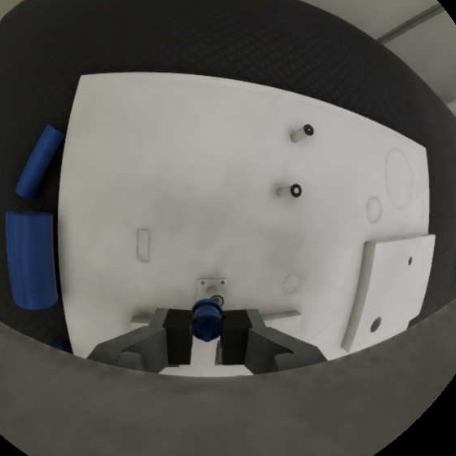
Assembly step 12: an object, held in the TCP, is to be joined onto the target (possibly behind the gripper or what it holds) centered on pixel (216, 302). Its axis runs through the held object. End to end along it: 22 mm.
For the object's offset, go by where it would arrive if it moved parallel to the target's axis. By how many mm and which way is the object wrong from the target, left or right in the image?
6.3 mm left
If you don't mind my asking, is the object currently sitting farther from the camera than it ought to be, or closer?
closer
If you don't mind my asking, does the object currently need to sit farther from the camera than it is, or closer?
farther
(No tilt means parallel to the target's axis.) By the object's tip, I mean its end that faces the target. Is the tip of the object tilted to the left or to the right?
The tip is tilted to the right.
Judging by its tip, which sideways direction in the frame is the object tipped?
Right
